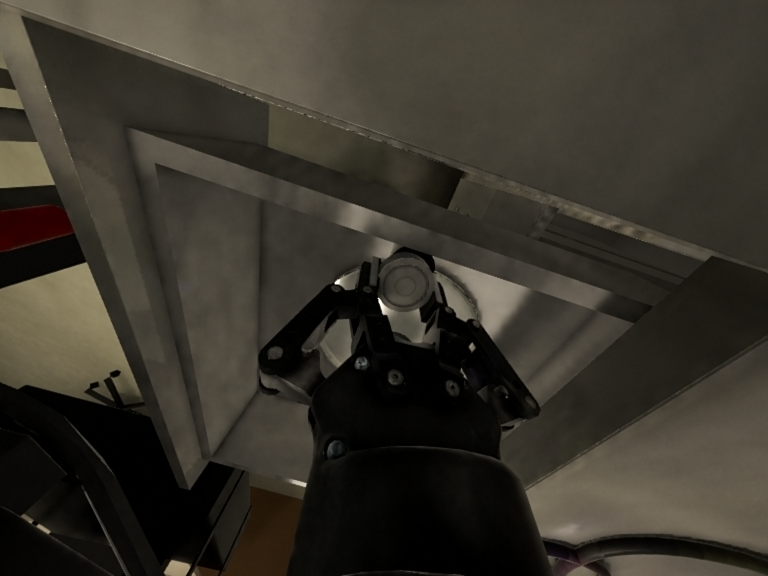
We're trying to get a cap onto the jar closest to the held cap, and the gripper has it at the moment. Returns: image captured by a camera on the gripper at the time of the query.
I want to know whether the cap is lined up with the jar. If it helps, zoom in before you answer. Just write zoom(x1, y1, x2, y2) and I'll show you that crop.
zoom(370, 230, 480, 340)
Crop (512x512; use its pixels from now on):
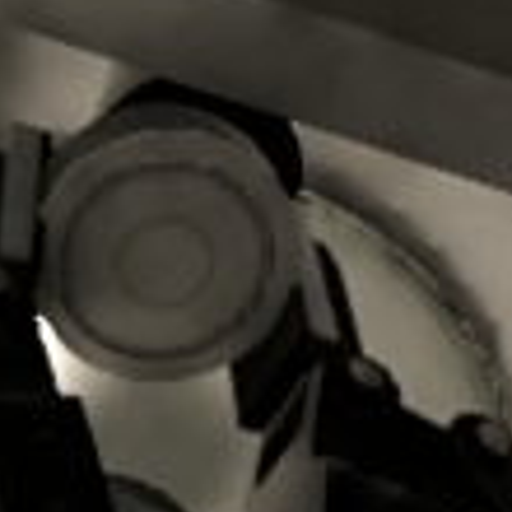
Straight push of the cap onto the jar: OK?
No. Tilt the cap's rear end 10° left and 4° farther from the camera, pivoting on its leading end. Move the cap 6.3 mm right and 4.8 mm farther from the camera. Then slide it straight on.
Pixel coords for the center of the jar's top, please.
x=192, y=175
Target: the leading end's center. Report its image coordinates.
x=153, y=229
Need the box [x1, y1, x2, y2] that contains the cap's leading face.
[25, 104, 280, 341]
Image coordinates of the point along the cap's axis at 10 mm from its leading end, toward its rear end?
x=162, y=255
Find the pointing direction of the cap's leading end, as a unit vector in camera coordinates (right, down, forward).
[-0.06, -0.43, 0.90]
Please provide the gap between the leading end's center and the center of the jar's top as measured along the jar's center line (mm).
32.7 mm
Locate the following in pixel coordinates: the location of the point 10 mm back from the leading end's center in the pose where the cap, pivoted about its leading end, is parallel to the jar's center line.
x=150, y=259
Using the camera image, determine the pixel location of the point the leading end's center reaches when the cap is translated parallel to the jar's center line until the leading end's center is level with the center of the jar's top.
x=159, y=150
